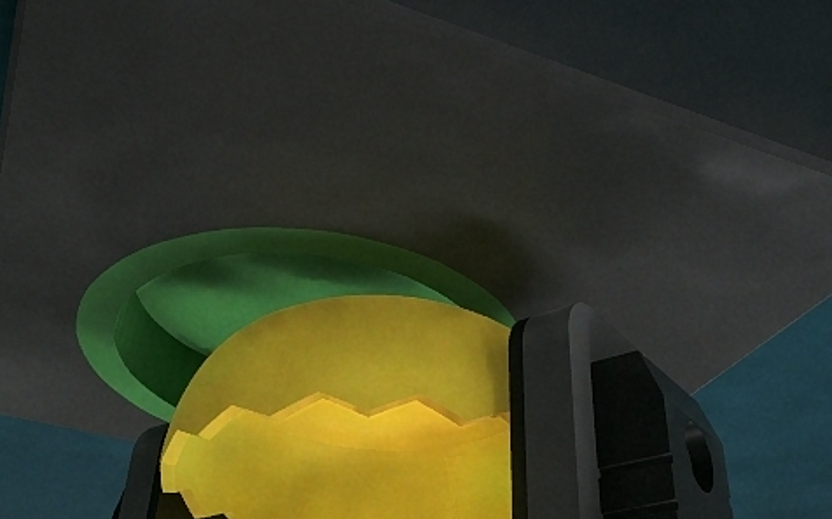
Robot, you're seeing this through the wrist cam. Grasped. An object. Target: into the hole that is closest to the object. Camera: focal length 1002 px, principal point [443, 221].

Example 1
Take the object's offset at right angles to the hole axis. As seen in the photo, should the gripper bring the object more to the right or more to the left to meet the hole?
It should bring it more to the left.
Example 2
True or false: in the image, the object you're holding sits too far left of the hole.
False
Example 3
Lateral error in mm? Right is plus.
10 mm
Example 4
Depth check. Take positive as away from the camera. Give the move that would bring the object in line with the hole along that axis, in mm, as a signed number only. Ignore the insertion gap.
+17
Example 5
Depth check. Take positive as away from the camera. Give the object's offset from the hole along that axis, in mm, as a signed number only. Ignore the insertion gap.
-17
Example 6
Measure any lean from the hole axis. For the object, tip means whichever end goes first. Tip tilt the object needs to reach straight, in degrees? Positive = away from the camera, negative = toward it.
+4°
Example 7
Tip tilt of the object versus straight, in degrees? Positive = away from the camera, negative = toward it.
-4°
